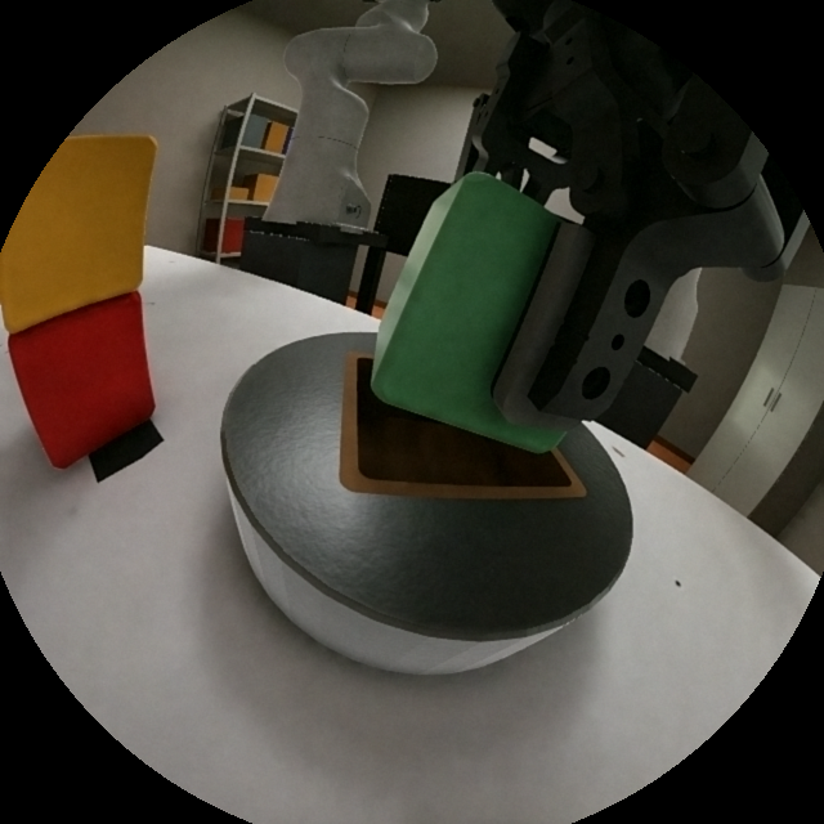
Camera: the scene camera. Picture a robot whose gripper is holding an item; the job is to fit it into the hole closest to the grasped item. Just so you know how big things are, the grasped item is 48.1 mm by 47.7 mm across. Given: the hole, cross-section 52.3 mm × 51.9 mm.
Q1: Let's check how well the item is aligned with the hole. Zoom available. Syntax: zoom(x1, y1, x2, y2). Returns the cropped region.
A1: zoom(190, 120, 660, 590)
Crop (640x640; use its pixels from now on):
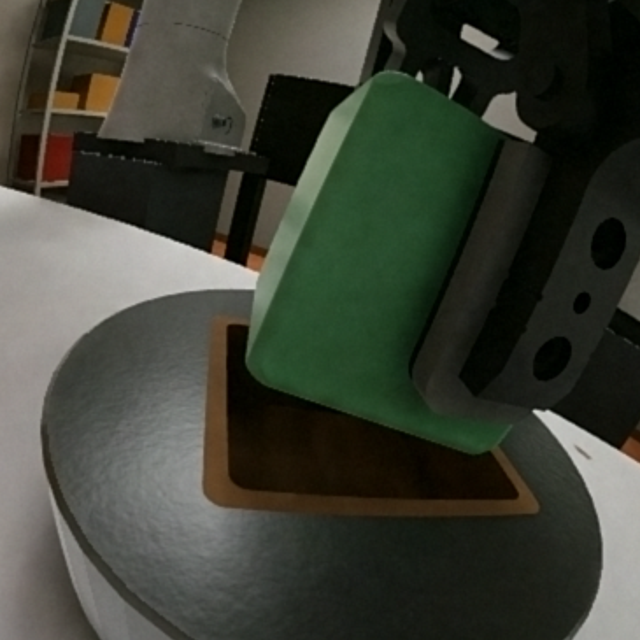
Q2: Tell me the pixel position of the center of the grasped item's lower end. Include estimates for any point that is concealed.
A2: (357, 362)
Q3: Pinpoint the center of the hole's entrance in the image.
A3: (360, 400)
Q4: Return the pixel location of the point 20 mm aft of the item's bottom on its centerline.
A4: (402, 277)
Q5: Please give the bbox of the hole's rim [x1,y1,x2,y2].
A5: [226, 322, 523, 499]
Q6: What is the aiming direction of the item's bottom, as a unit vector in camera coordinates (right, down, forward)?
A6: [-0.40, 0.79, 0.47]
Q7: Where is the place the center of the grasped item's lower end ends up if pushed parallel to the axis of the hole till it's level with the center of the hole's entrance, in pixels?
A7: (351, 377)
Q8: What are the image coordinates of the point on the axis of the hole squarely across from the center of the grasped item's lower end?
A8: (366, 384)
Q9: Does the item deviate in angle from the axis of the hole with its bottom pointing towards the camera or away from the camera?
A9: Towards
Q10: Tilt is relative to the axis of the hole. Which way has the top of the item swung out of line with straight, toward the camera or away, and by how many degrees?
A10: Away from the camera, 3.8°
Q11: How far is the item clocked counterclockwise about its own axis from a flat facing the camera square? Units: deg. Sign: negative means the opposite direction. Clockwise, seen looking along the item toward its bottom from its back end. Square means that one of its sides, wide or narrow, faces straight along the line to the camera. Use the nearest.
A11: 22.0
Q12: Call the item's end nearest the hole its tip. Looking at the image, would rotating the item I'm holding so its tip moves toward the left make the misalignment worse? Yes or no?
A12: Yes
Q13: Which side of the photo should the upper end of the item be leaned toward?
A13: The left.
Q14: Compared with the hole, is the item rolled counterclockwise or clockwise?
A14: Clockwise
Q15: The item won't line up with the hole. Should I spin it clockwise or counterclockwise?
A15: Spin it 6.0° counterclockwise.
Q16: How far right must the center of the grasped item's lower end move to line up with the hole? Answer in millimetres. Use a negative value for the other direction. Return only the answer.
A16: 3.4
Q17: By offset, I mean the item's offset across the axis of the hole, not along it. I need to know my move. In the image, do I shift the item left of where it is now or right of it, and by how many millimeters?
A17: Right of it, 3.4 mm
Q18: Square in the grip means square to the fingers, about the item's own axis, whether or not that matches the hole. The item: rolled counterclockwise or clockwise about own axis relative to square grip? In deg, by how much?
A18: 5.6° clockwise
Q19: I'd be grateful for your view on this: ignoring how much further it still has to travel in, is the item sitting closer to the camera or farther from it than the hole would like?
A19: farther
